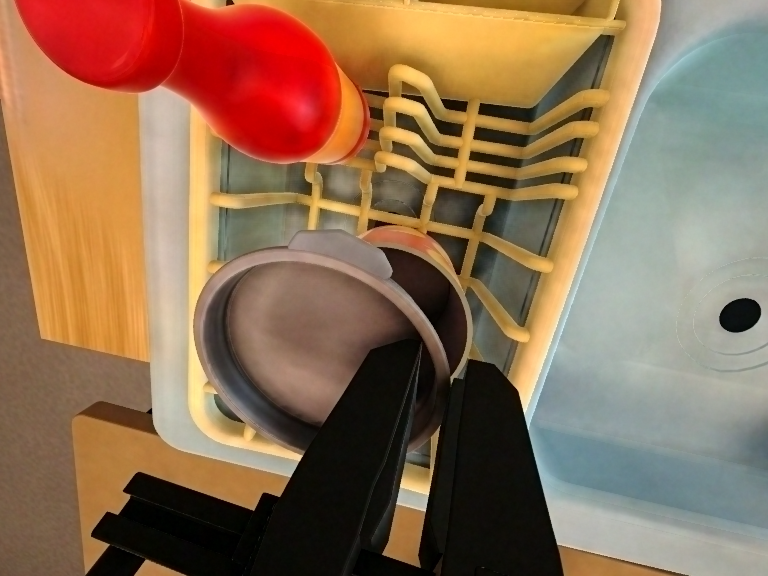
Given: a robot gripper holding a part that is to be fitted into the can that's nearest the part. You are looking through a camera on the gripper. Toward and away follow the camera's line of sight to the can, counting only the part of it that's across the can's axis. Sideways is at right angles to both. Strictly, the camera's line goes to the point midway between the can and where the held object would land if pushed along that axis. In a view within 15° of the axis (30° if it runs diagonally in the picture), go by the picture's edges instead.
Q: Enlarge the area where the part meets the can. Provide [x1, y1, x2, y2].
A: [40, 100, 460, 520]
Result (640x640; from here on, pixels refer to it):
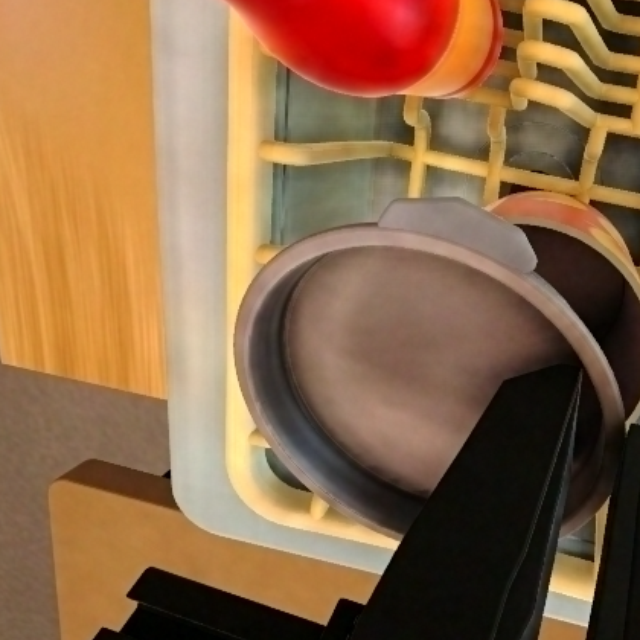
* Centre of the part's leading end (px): [436, 385]
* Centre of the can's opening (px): [517, 353]
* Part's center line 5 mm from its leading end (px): [425, 404]
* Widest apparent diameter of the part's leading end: 343 px
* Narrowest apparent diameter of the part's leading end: 257 px
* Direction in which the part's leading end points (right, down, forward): [0.22, -0.45, 0.87]
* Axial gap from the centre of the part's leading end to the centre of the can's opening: 30 mm
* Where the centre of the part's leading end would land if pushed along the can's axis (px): [473, 325]
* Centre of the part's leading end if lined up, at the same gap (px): [495, 421]
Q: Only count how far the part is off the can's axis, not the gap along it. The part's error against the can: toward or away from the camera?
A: Toward
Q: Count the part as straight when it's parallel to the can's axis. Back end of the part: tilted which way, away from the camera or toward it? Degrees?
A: Away from the camera, 12°
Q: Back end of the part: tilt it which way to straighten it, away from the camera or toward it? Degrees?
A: Toward the camera, 12°
